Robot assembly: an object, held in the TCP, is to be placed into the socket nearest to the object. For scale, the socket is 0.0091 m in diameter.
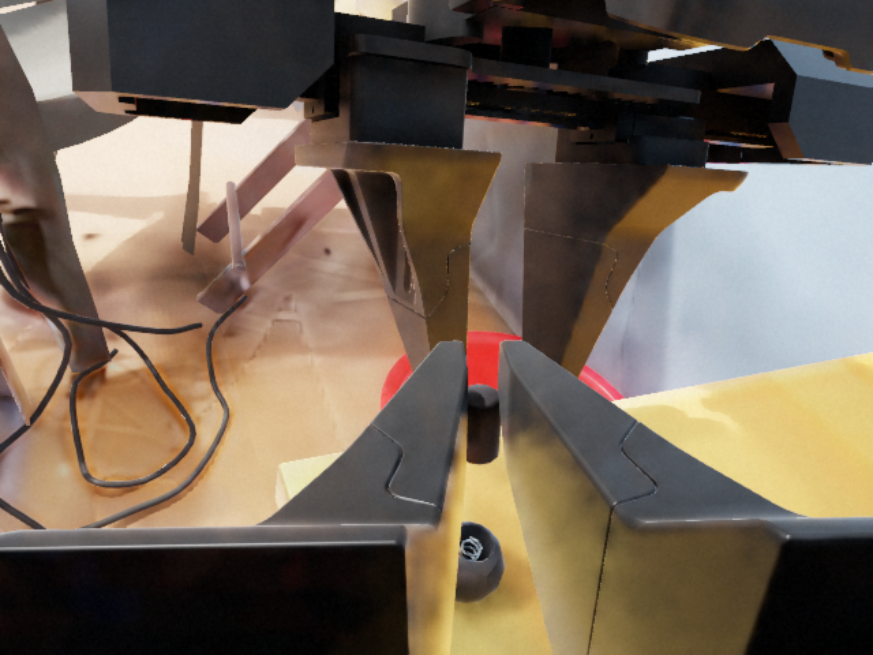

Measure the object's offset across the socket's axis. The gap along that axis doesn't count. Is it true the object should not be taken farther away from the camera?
No
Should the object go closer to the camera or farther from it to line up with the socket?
Farther
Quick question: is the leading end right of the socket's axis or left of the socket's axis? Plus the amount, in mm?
Left, 5.5 mm
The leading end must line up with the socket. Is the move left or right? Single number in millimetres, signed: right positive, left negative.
5.5
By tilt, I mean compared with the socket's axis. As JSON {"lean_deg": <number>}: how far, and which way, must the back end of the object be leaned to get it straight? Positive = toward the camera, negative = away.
{"lean_deg": 4}
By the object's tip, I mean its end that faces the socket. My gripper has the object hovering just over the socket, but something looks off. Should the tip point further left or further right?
Further left.
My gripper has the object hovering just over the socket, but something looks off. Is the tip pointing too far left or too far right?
Too far right.
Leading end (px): (478, 452)
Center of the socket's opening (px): (473, 542)
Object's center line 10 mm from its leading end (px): (479, 407)
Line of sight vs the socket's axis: 38 degrees
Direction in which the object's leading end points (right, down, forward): [0.00, 0.88, 0.47]
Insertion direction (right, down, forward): [-0.20, 0.79, 0.58]
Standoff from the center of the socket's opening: 35.7 mm
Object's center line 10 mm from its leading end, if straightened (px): (492, 413)
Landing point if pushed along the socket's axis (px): (438, 564)
